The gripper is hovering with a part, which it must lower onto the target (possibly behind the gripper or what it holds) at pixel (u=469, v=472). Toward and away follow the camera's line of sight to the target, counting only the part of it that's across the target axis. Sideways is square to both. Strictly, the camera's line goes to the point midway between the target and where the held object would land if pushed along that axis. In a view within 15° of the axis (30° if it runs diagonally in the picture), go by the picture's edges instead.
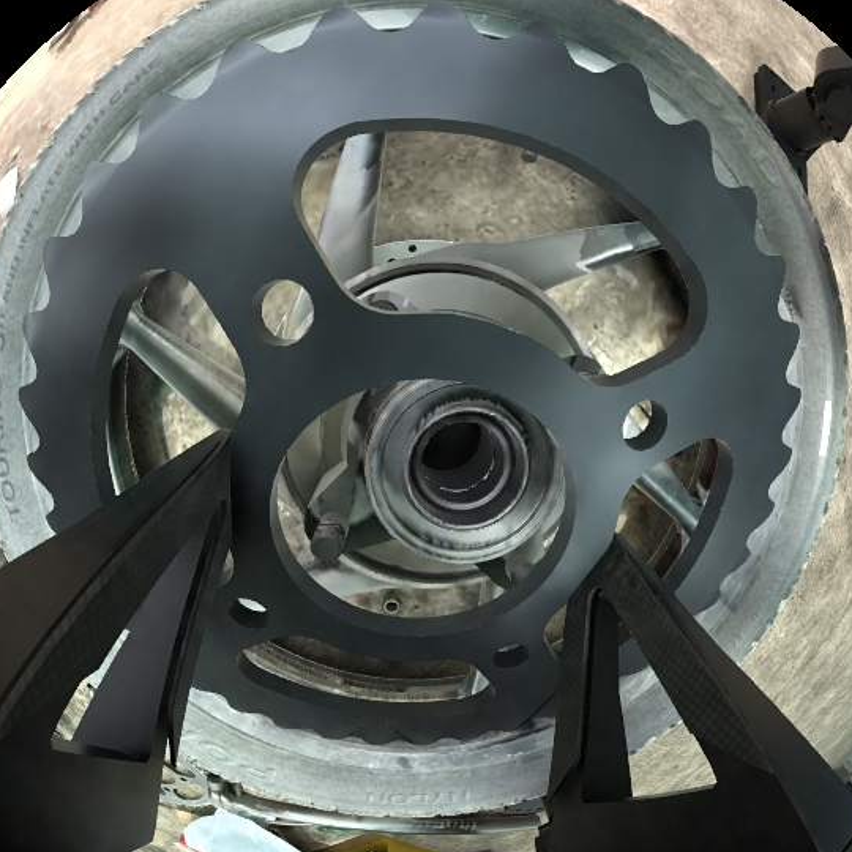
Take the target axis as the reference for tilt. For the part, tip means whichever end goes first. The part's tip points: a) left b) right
b

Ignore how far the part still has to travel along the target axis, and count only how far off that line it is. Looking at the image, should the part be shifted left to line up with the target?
No

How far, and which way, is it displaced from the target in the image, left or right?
13.6 mm left

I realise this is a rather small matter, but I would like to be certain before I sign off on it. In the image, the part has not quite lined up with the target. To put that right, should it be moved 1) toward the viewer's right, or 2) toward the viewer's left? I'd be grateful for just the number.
1

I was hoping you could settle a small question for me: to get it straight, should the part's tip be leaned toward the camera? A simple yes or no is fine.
No

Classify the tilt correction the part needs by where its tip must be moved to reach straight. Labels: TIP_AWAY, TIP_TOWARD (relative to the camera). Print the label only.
TIP_AWAY
